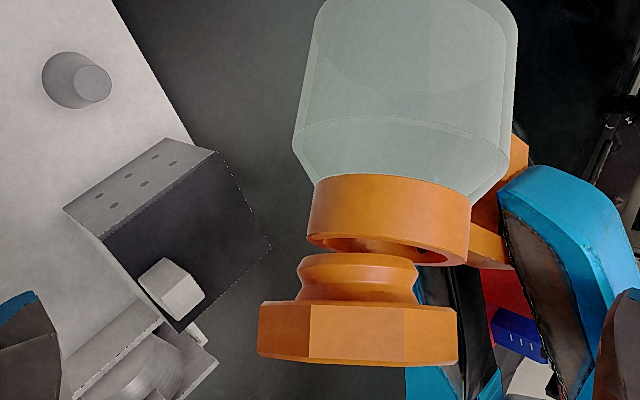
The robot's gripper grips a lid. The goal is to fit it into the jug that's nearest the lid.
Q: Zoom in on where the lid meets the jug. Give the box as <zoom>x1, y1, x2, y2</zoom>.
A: <zoom>180, 100, 480, 400</zoom>
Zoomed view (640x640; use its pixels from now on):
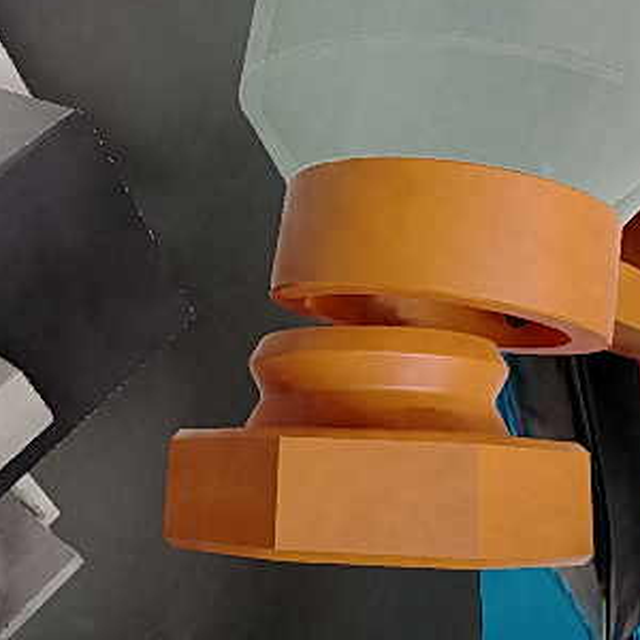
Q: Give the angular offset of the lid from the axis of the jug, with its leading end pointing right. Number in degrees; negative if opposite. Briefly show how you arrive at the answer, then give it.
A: Leading end at (377, 344)
20 mm back along its center line: (374, 522)
If it were straight, that would be at (352, 519)
The difference has a component of 22.7 px right
At about 8.95 px/mm, that's 22.7 / 8.95 = 2.5 mm
Its back end leans asin(2.5 / 20) = 7° that way, so its leading end points left
Answer: -7
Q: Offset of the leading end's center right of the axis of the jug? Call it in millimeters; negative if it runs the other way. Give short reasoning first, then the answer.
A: Leading end at (377, 344), jug at (435, 323)
Gap along the axis ≈ 3.6 mm
Pushed straight in, it lands at (381, 314)
Its miss has a component of 53.9 px left
Scale that way ≈ 8.51 px/mm
Offset = 53.9 / 8.51 = 6.3 mm
Answer: -6.3
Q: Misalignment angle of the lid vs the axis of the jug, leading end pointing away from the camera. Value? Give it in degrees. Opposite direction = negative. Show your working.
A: If it were straight, the lid would be seen about 83° from end-on
It's seen about 82° from end-on
Its back end leans 83 - 82 = 1° toward the camera, so its leading end points away from the camera
Answer: 1
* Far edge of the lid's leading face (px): (378, 359)
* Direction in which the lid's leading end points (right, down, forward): [0.04, -0.96, 0.27]
